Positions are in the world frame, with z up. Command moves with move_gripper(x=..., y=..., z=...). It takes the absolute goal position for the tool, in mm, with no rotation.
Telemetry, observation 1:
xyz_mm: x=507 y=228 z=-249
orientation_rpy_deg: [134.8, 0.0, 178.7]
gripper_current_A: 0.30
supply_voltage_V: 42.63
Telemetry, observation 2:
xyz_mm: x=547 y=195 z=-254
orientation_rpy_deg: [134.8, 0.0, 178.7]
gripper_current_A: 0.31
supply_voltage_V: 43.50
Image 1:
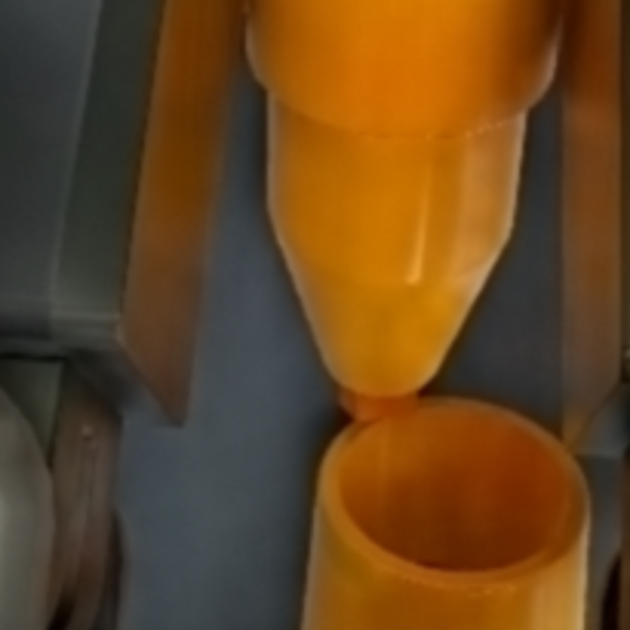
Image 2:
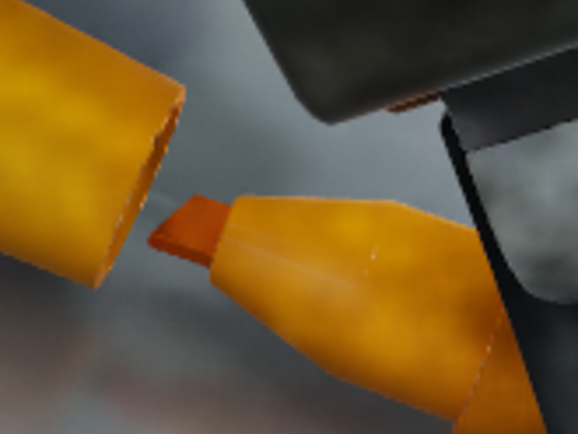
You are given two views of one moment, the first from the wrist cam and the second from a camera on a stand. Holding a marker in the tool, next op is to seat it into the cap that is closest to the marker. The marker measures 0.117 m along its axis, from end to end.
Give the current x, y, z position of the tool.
x=547 y=195 z=-254
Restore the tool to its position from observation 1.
move_gripper(x=507, y=228, z=-249)
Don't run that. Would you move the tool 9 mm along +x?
move_gripper(x=556, y=195, z=-254)
